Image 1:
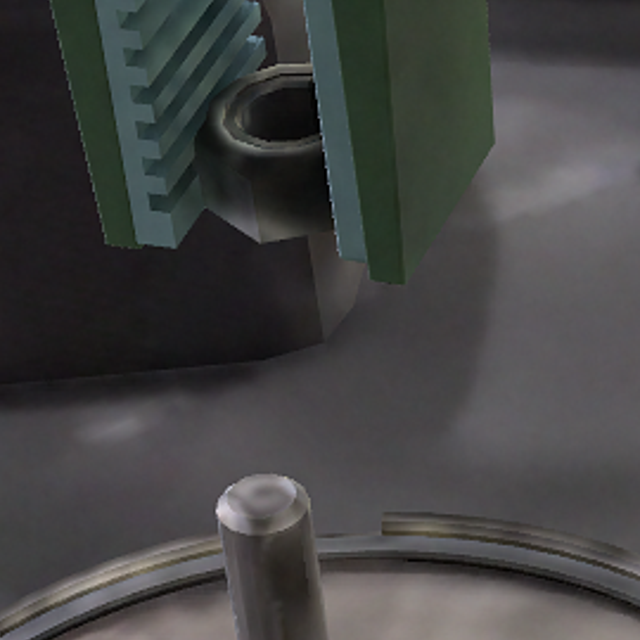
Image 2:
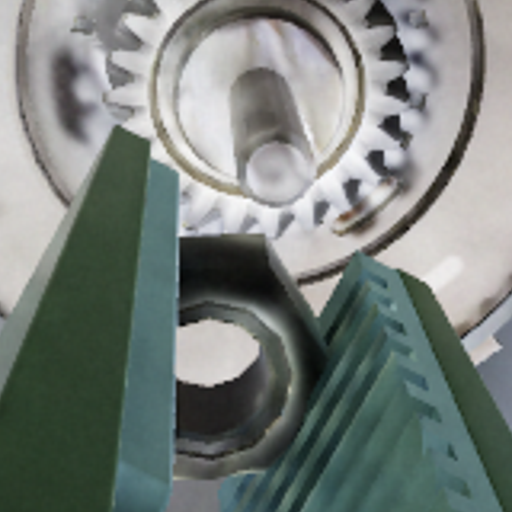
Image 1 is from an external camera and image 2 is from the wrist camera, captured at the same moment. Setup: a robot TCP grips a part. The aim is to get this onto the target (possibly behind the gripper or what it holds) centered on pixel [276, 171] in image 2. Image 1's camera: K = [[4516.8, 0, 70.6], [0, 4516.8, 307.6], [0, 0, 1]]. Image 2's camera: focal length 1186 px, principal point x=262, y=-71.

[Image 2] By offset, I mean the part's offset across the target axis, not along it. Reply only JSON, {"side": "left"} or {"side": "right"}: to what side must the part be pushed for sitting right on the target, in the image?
{"side": "right"}
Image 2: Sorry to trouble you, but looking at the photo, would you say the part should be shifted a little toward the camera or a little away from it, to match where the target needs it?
toward
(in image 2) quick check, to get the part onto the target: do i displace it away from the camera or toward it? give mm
toward the camera, 2.3 mm
